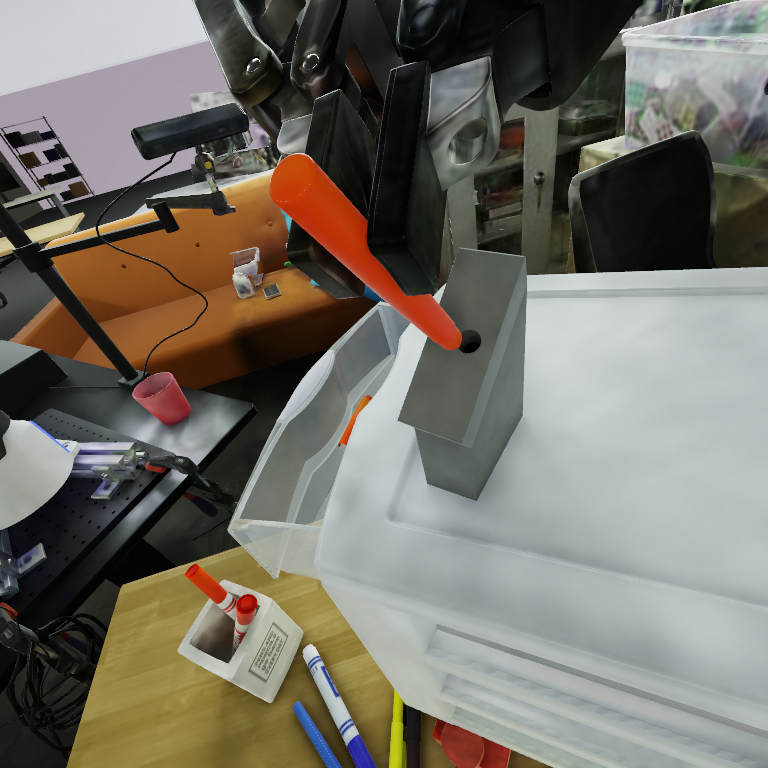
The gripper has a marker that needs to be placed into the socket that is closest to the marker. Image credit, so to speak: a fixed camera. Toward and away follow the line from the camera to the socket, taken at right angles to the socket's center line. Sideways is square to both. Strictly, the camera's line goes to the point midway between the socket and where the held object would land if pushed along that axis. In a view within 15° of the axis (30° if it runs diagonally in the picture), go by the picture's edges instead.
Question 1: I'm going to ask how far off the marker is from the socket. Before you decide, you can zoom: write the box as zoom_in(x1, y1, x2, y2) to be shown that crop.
zoom_in(410, 280, 510, 380)
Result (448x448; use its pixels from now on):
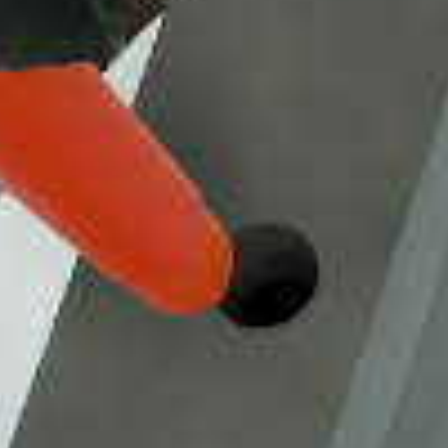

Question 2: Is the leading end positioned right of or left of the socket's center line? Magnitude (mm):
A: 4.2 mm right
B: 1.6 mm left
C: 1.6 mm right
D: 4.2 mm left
D

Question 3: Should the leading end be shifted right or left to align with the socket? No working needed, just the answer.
Right

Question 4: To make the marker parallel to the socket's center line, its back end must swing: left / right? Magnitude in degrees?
5° right
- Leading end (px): [213, 294]
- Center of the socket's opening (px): [262, 274]
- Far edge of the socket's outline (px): [237, 229]
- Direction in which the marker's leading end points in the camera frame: [0.42, 0.16, 0.89]
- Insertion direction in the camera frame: [0.36, 0.23, 0.90]
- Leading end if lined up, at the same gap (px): [259, 269]
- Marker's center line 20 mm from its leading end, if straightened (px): [161, 207]
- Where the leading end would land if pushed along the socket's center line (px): [216, 298]
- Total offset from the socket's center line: 4.2 mm
